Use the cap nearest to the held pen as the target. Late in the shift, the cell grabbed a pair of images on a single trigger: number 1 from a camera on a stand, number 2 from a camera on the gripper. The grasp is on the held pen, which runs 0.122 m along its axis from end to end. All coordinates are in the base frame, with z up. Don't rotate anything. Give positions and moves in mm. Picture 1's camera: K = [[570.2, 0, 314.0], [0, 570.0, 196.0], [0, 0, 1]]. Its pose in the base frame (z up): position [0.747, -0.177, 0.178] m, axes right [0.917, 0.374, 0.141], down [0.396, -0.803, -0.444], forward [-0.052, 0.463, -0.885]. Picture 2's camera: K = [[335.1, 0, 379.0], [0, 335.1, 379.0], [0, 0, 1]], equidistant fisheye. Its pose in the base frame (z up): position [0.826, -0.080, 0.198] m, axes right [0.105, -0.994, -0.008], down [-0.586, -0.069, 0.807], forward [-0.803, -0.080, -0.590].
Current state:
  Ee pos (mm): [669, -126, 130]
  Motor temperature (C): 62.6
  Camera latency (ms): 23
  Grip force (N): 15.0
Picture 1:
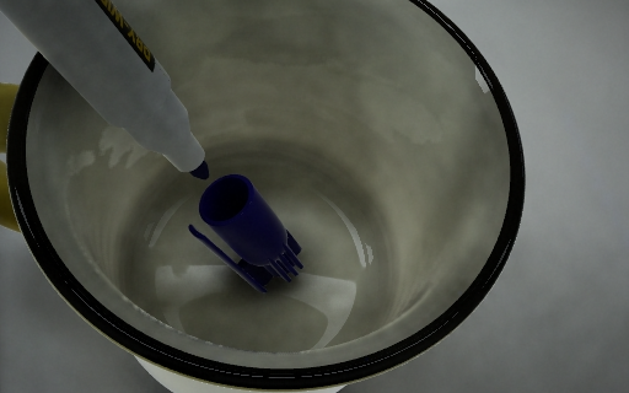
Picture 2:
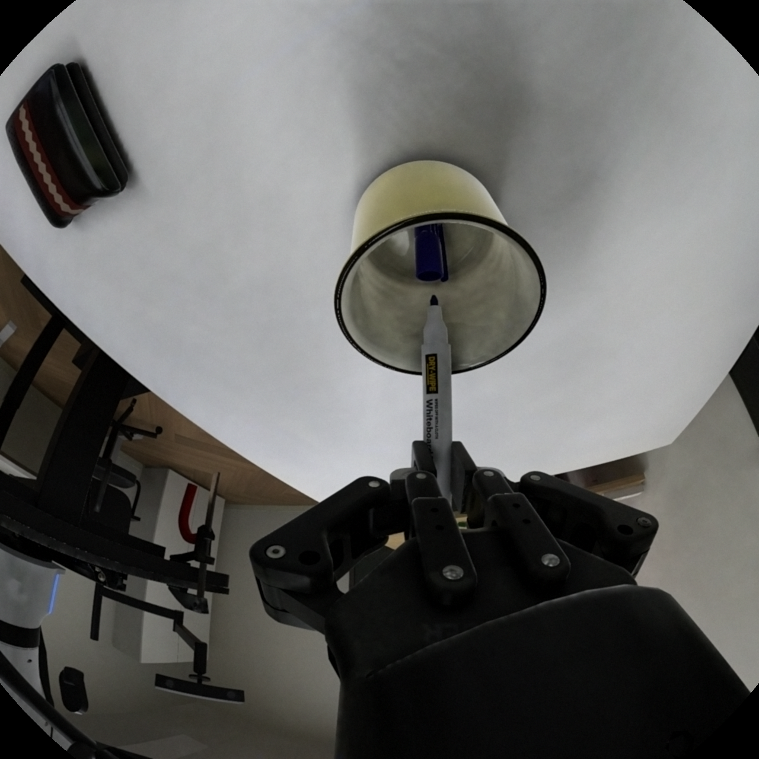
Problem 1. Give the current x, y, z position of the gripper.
[669, -126, 130]
